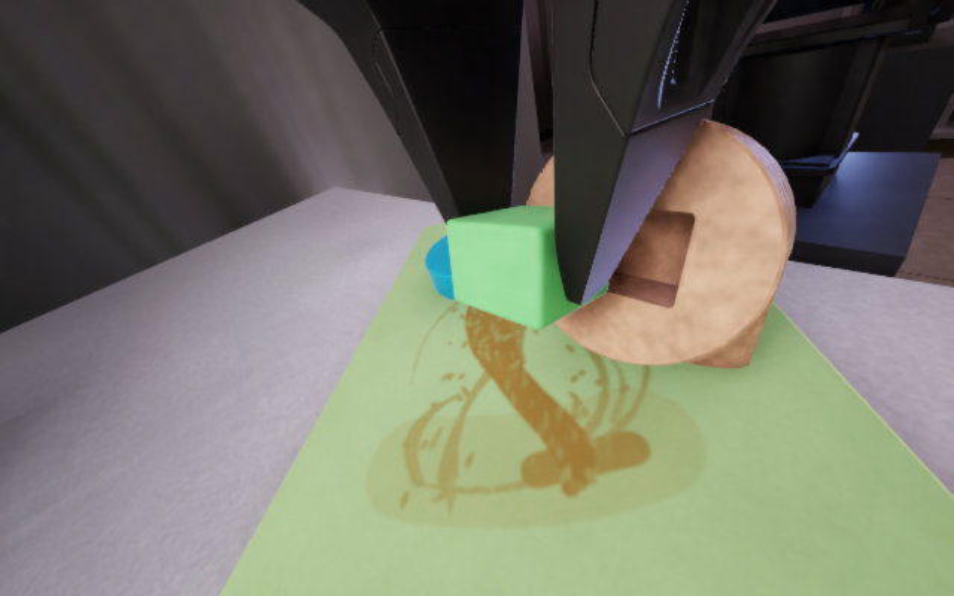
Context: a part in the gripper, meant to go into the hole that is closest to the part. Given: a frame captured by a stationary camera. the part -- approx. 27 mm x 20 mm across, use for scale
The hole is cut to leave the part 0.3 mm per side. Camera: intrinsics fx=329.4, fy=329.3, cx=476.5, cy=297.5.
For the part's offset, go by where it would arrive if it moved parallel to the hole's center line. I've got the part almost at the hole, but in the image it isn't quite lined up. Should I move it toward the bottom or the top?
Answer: bottom

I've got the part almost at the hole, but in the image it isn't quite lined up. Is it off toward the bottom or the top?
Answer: top

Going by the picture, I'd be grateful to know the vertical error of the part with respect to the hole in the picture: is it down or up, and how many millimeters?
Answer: Up, 6.5 mm

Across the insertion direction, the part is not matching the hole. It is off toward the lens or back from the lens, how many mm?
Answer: Back from the lens, 11.9 mm.

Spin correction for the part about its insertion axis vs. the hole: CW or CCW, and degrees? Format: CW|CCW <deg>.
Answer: CW 4

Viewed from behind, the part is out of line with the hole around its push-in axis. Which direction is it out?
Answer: Counterclockwise

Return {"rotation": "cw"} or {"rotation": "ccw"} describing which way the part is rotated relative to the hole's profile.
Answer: {"rotation": "ccw"}

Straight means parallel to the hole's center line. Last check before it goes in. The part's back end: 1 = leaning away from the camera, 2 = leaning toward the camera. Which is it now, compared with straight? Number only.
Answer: 1

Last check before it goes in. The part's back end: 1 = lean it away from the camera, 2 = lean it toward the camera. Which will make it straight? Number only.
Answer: 2

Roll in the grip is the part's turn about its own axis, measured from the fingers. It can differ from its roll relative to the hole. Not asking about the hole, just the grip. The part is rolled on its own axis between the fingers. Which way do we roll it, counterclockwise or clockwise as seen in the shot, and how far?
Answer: Clockwise, 6°

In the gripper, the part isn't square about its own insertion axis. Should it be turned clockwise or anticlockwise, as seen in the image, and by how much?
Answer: clockwise, 6°
